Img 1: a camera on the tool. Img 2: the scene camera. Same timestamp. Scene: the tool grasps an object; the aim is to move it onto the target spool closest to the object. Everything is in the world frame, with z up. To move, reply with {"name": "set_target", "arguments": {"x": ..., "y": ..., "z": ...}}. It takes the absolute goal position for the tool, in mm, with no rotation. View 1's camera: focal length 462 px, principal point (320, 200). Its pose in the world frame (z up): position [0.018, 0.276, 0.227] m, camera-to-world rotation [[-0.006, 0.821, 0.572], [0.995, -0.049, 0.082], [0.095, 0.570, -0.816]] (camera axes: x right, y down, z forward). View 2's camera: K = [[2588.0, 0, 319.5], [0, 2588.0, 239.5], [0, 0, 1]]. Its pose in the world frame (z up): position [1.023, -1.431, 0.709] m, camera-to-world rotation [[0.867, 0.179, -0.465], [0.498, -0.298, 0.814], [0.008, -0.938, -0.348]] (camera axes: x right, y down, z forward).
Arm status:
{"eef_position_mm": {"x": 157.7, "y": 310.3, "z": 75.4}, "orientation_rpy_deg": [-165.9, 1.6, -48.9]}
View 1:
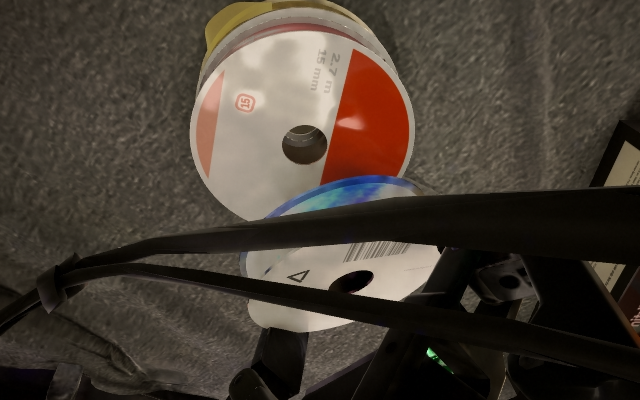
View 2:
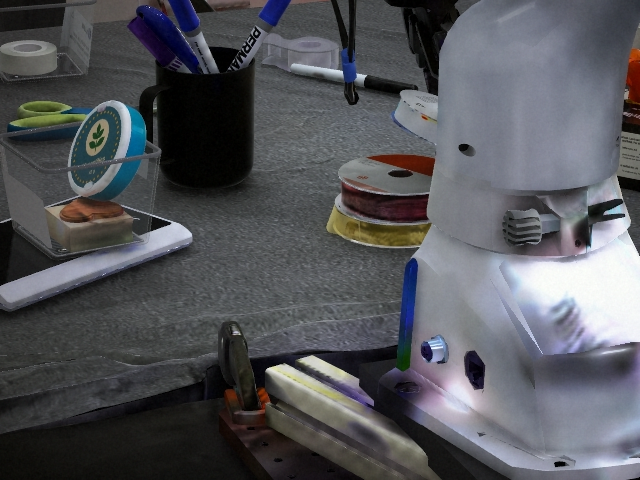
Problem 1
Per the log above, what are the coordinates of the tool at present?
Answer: {"x": 157.7, "y": 310.3, "z": 75.4}
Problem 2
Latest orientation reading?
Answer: [-165.9, 1.6, -48.9]
